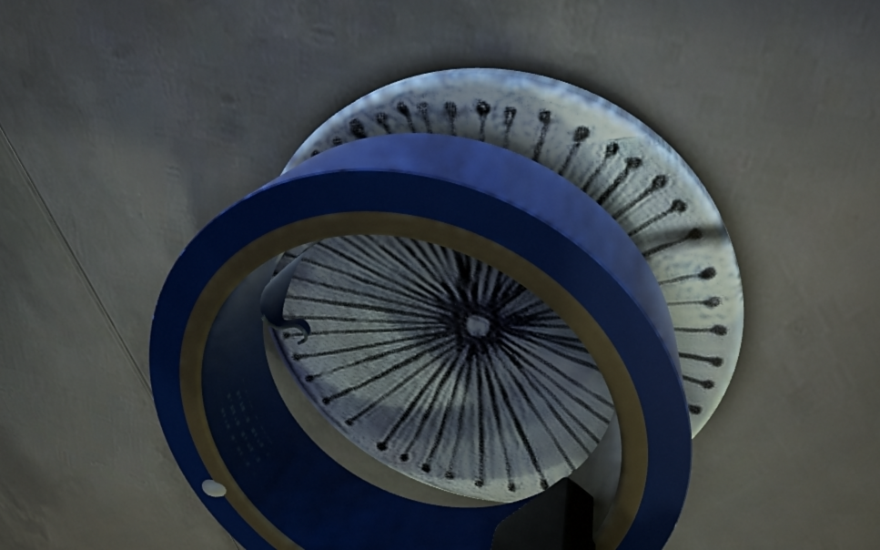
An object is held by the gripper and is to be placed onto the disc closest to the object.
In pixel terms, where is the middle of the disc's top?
(476, 323)
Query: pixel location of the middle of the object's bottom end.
(430, 364)
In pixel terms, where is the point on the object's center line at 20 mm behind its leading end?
(402, 424)
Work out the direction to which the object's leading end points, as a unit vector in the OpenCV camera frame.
[0.24, -0.39, 0.89]
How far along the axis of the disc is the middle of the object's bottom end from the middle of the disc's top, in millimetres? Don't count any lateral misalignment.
11.1 mm
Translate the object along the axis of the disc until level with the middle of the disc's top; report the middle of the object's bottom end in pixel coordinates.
(443, 335)
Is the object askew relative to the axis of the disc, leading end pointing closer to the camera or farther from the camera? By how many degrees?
Farther, 3°
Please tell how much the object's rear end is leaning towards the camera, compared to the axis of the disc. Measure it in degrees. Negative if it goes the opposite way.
+3
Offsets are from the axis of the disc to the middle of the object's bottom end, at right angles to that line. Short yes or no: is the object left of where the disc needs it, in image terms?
Yes
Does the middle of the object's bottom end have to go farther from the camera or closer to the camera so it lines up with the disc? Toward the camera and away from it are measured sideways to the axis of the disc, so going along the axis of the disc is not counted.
Closer
